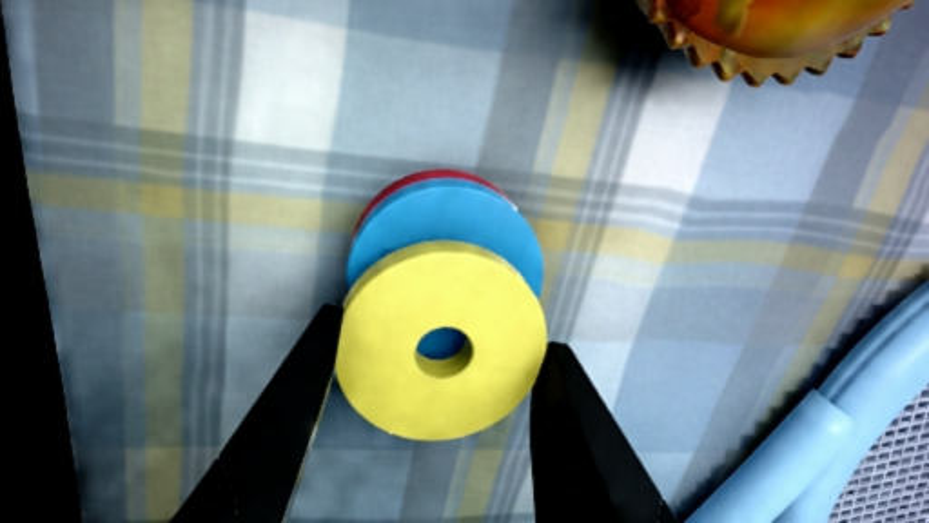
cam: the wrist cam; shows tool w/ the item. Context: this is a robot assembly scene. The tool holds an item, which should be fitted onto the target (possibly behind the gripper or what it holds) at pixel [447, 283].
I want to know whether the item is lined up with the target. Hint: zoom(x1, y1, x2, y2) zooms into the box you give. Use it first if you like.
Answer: zoom(240, 100, 650, 510)
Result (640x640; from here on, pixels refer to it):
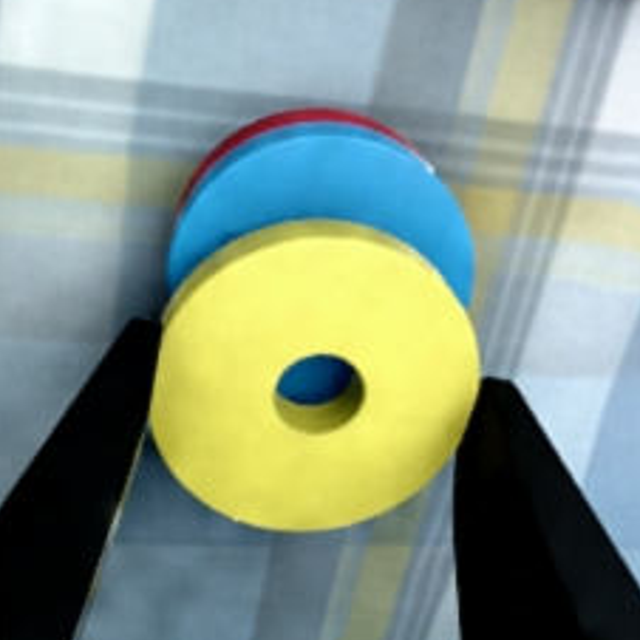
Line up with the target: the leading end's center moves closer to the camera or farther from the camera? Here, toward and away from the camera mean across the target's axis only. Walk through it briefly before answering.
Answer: Leading end at (312, 367), target at (324, 285)
Gap along the axis ≈ 5.4 mm
Pushed straight on, it lands at (308, 348)
Its miss has a component of 57.4 px farther from the camera
Scale that way ≈ 6.16 px/mm
Offset = 57.4 / 6.16 = 9.3 mm
Final answer: Closer
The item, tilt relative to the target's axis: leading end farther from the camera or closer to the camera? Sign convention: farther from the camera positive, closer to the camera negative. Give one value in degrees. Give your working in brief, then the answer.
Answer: Leading end at (312, 367)
10 mm back along its center line: (321, 404)
If it were straight, that would be at (319, 407)
The difference has a component of 1.8 px closer to the camera
At about 6.56 px/mm, that's 1.8 / 6.56 = 0.3 mm
Its back end leans asin(0.3 / 10) = 2° that way, so its leading end points farther from the camera
Final answer: +2
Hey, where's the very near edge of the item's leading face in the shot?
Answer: (279, 221)
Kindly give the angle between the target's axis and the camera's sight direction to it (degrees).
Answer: 26 degrees
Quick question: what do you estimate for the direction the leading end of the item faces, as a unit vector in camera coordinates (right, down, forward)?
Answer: [-0.17, -0.35, 0.92]
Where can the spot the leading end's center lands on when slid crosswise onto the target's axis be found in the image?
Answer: (328, 302)
